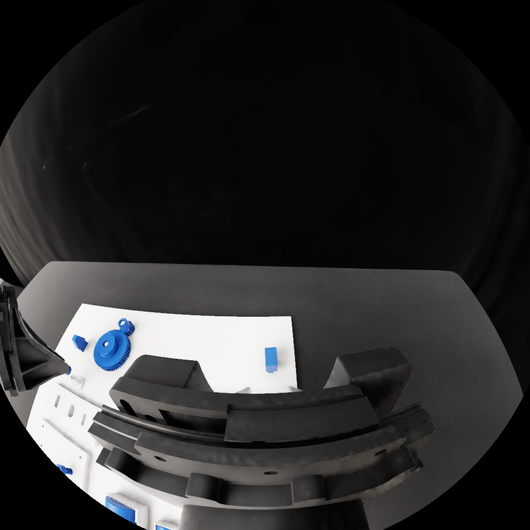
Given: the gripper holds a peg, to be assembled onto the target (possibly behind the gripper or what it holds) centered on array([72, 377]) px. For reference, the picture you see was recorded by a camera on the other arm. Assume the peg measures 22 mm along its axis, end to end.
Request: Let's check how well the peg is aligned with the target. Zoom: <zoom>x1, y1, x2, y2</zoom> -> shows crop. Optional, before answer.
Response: <zoom>20, 330, 120, 430</zoom>
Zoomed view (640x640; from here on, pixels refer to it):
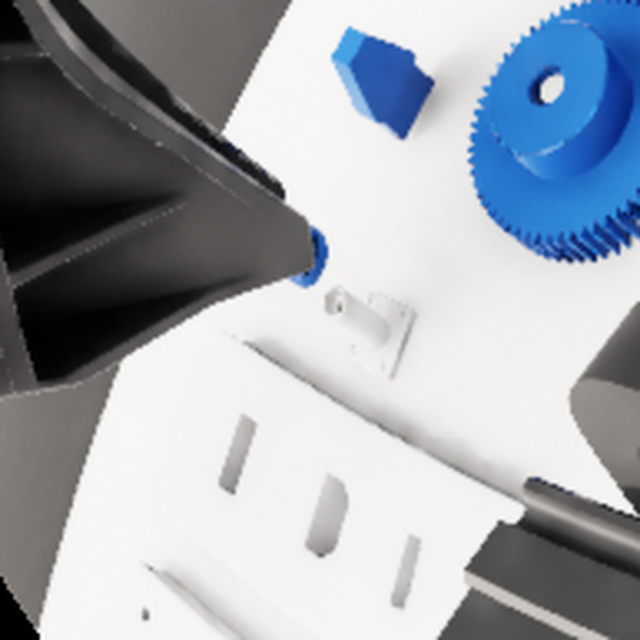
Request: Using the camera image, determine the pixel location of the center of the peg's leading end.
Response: (310, 258)
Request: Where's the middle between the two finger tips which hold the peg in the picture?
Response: (296, 221)
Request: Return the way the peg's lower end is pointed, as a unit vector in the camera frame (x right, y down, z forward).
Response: [0.05, 0.73, 0.68]
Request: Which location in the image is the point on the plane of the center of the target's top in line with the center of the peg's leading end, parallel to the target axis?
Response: (325, 270)
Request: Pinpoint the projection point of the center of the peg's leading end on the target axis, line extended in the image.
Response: (317, 291)
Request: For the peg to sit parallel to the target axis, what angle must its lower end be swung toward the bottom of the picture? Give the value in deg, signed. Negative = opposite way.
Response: 5
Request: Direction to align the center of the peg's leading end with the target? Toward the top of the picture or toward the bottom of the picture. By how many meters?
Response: Down, 0.0052 m
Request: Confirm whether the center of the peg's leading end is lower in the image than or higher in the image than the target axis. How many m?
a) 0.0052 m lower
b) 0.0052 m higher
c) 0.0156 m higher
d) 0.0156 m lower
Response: b
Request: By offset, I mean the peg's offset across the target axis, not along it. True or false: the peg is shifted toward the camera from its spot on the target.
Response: False
